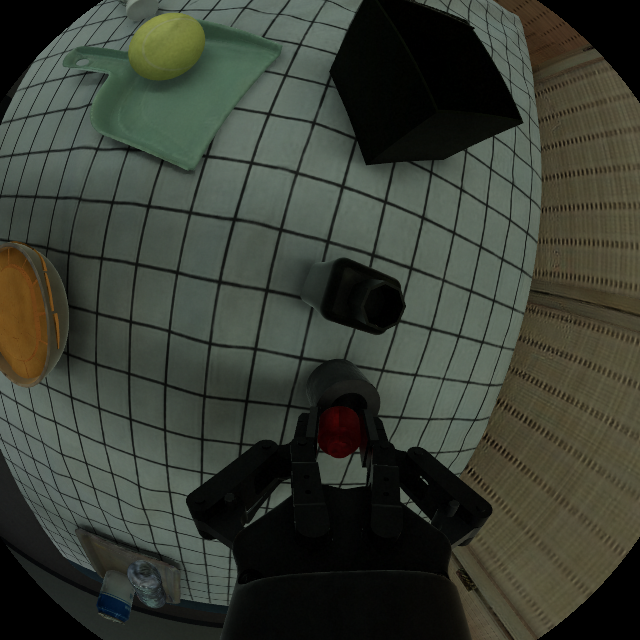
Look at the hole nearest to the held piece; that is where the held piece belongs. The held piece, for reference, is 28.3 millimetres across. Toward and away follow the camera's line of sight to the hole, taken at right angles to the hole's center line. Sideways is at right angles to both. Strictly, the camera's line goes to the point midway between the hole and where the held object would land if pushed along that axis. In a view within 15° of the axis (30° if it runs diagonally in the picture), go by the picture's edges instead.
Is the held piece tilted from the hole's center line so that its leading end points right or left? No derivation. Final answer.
right
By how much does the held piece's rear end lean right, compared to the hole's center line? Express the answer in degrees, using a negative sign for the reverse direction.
-13.7
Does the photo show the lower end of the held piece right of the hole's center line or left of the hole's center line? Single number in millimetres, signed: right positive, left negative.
-10.1
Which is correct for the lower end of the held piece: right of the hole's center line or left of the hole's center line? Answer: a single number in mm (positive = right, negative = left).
-10.1
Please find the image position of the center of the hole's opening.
(348, 410)
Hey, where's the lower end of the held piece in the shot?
(338, 422)
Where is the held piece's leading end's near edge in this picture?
(331, 406)
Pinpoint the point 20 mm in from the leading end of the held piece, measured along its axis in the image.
(339, 440)
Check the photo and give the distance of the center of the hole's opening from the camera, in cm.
20.0 cm
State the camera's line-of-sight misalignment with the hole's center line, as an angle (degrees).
36.1
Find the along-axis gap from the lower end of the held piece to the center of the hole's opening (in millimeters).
9.9
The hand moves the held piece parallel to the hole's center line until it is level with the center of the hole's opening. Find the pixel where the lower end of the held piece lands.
(335, 414)
